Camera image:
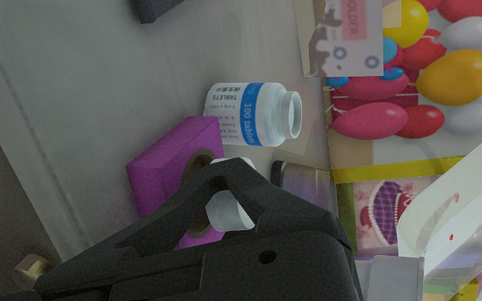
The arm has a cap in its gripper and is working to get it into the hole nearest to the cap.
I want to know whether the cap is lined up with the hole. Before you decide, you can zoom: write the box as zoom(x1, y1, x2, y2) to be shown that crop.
zoom(130, 110, 280, 260)
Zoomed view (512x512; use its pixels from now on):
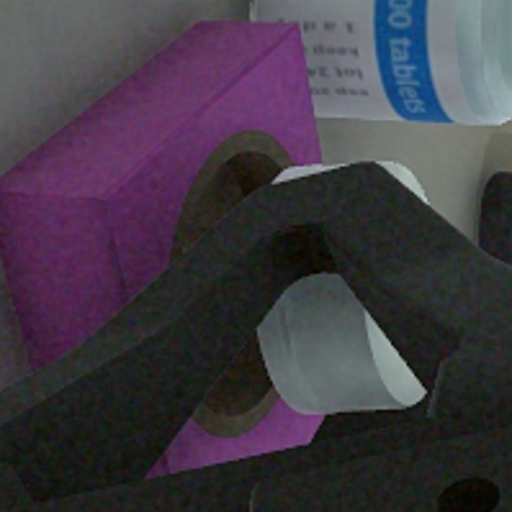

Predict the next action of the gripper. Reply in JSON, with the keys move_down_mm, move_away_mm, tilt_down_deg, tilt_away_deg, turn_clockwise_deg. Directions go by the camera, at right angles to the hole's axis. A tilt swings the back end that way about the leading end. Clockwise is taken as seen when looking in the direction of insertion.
{"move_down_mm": -0.1, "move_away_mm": 2.1, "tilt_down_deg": 8, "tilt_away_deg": -2, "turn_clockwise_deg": 0}
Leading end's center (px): [305, 289]
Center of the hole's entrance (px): [245, 283]
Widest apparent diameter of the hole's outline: 267 px
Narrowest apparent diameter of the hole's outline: 124 px
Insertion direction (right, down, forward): [-0.92, -0.04, 0.39]

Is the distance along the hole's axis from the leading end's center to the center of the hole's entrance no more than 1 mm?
No
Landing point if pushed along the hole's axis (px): [237, 283]
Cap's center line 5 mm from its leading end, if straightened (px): [346, 293]
